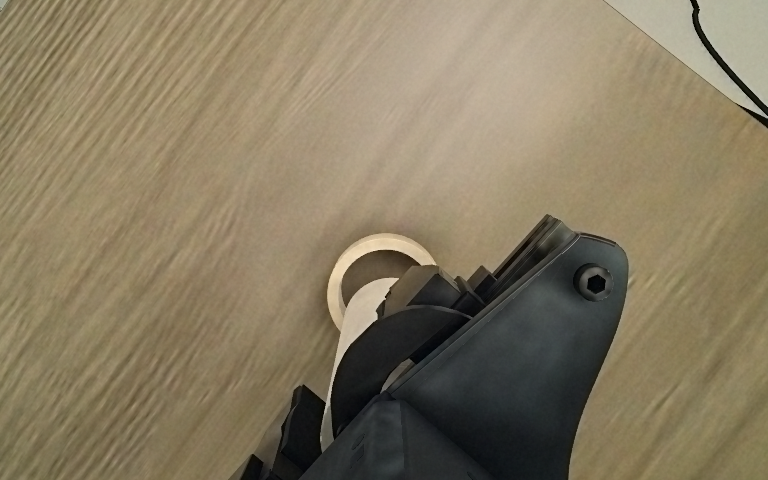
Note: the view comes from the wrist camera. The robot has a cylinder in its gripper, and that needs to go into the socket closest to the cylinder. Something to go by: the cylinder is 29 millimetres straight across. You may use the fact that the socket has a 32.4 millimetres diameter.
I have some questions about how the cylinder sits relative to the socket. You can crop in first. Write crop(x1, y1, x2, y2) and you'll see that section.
crop(250, 230, 470, 450)
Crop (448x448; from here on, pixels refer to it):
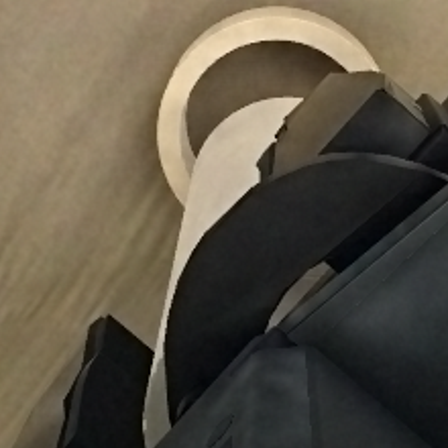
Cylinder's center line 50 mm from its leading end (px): [291, 294]
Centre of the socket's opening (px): [275, 134]
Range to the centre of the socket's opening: 26.7 cm
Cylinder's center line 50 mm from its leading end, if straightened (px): [286, 292]
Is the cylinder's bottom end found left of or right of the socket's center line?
Right
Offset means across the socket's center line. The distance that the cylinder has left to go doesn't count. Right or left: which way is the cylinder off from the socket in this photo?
It's off to the right.
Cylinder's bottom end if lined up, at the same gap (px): [273, 179]
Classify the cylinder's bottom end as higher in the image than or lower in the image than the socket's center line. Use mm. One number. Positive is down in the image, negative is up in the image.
+2.0
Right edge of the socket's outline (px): [372, 135]
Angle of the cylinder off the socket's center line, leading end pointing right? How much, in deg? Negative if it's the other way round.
-1
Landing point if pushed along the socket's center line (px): [287, 146]
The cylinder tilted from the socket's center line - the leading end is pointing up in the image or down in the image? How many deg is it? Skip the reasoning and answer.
0 deg
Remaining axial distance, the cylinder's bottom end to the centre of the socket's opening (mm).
Hard to tell when looking along the axis: about 14 to 41 mm. A look from the side would settle it.
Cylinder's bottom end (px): [287, 192]
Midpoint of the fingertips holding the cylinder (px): [262, 281]
